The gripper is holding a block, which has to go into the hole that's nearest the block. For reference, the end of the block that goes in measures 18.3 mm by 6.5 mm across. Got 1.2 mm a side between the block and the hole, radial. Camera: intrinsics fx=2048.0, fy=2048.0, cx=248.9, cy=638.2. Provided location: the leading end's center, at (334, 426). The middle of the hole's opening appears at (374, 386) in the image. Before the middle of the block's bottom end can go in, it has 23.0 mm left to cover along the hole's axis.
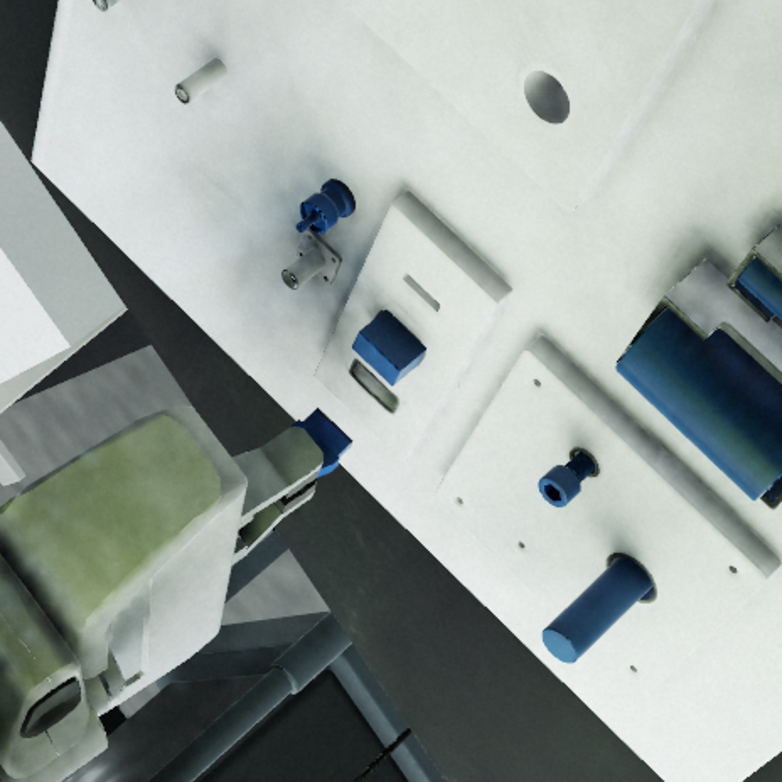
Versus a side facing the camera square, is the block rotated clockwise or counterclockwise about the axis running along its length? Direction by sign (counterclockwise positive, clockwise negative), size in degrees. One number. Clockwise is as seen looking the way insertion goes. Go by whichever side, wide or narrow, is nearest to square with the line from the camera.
10
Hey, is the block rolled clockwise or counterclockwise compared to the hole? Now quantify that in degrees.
0 degrees
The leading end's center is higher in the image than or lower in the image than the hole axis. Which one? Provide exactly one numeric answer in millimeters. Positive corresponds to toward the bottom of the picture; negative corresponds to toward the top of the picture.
2.0
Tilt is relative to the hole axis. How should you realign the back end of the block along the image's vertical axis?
Tilt it up
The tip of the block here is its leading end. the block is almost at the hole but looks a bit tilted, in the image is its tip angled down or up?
its tip is angled up.
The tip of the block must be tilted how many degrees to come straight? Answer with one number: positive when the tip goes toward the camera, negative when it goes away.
-11°
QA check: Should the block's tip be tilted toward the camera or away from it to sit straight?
The tip should be tilted 11° away from the camera.
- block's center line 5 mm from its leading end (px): (325, 435)
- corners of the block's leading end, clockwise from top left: (317, 406), (353, 440), (351, 446), (316, 413)
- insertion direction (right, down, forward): [0.69, -0.60, 0.40]
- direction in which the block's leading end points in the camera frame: [0.70, -0.68, 0.21]
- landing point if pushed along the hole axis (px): (376, 392)
